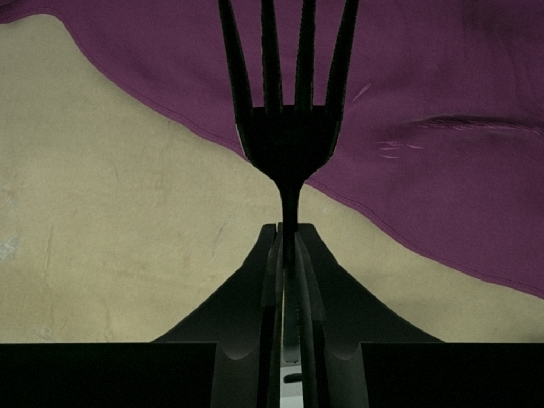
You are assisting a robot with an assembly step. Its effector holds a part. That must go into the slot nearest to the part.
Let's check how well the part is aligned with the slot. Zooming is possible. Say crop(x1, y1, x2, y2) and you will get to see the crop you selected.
crop(250, 308, 350, 408)
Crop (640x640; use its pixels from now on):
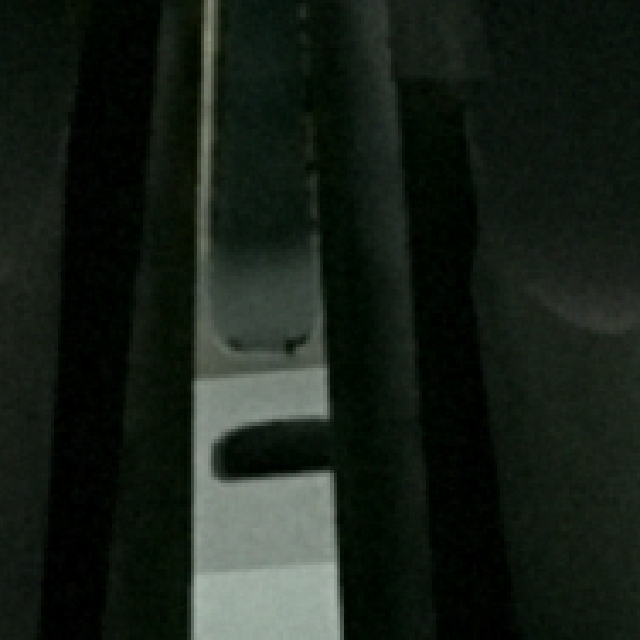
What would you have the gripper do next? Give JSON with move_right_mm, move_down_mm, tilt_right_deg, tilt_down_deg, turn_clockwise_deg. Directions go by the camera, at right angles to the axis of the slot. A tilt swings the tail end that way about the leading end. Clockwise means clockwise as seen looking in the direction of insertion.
{"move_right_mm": -3.0, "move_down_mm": 3.2, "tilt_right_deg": -17, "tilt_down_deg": -1, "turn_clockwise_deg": 0}
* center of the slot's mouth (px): (281, 447)
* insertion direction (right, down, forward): [0.33, 0.55, 0.77]
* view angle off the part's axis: 17 deg
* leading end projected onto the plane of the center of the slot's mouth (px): (315, 403)
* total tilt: 17 deg
